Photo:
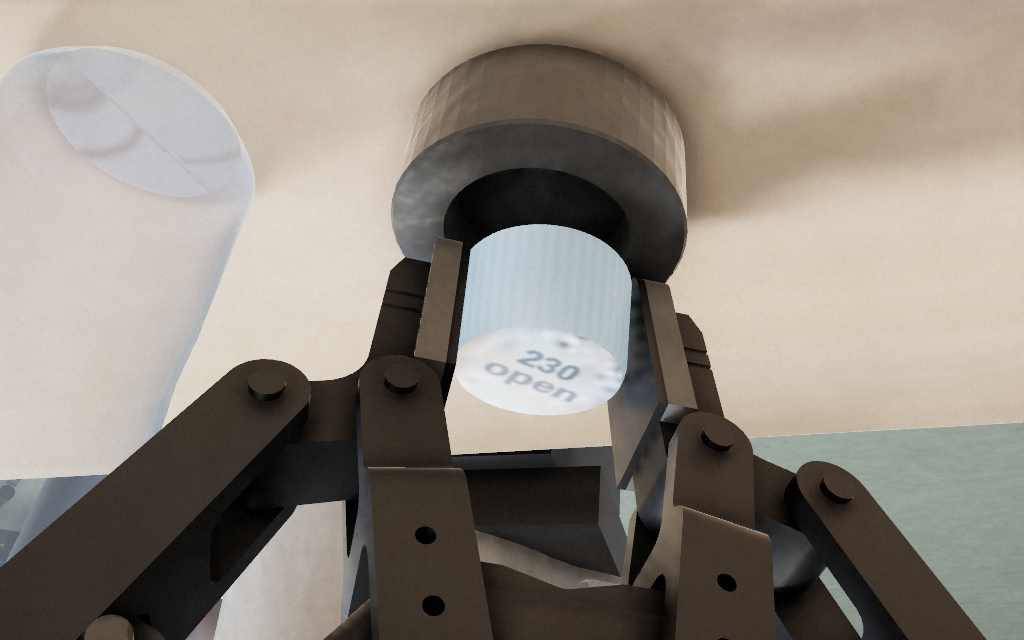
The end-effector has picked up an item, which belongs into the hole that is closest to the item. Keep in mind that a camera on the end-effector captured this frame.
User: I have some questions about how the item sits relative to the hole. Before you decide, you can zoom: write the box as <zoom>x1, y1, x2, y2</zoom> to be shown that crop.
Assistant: <zoom>340, 100, 690, 450</zoom>
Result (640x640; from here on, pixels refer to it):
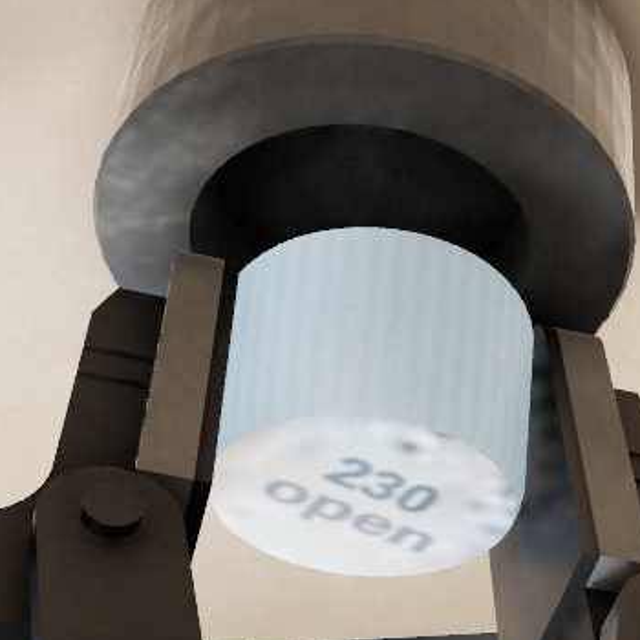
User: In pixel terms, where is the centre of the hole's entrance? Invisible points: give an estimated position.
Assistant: (359, 253)
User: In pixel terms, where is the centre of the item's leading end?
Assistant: (375, 327)
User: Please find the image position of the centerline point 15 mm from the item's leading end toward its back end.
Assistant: (365, 442)
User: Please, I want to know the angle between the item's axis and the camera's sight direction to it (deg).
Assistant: 53
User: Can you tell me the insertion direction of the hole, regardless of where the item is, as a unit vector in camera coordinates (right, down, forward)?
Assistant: [0.10, -0.79, 0.60]
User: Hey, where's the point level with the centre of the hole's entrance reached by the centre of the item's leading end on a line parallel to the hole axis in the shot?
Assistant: (377, 306)
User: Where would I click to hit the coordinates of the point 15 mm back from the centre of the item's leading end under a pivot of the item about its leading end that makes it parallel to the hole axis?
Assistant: (364, 438)
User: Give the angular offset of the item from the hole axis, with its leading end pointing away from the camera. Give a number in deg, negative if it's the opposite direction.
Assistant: -3
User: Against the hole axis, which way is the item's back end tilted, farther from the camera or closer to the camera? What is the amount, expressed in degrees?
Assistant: 3° farther
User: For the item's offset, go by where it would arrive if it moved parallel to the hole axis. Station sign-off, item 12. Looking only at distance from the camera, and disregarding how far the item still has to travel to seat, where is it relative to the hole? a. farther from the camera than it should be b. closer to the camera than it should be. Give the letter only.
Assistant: a
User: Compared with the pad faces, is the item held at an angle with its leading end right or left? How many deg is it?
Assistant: 0°
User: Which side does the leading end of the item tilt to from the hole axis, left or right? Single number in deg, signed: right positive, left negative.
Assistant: -1
